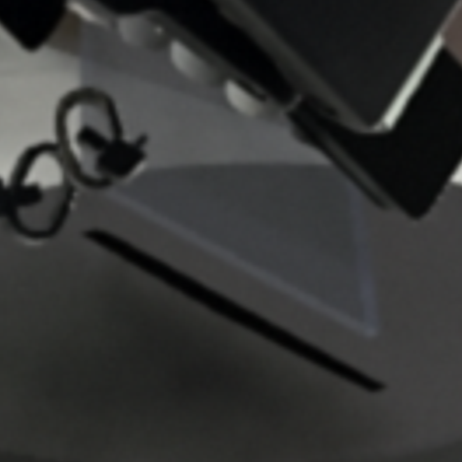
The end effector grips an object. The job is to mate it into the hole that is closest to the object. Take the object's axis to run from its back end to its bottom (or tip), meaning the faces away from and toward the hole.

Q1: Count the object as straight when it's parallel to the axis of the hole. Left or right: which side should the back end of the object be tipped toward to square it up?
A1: Right
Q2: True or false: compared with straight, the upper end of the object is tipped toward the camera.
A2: True
